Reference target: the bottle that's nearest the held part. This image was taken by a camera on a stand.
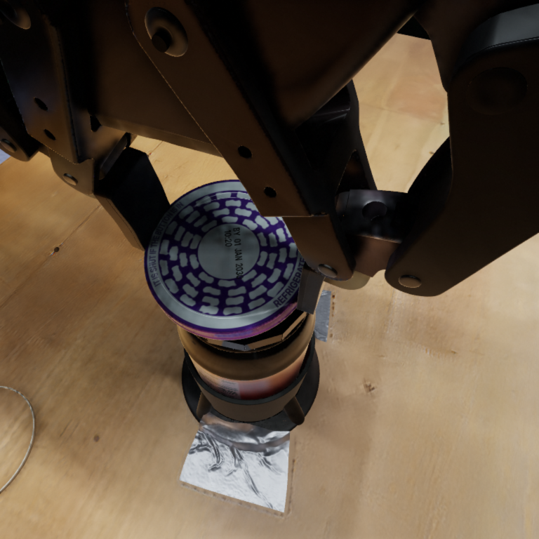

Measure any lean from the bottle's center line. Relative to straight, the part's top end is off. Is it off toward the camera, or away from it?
toward
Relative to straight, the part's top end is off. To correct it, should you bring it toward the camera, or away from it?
away
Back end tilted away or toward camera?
toward
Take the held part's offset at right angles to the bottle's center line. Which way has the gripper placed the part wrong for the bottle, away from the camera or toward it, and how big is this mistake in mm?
Away from the camera, 3 mm.
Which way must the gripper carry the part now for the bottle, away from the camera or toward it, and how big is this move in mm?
Toward the camera, 3 mm.
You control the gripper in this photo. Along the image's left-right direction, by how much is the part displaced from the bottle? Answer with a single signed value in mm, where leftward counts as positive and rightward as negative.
+5 mm
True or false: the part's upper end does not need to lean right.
false
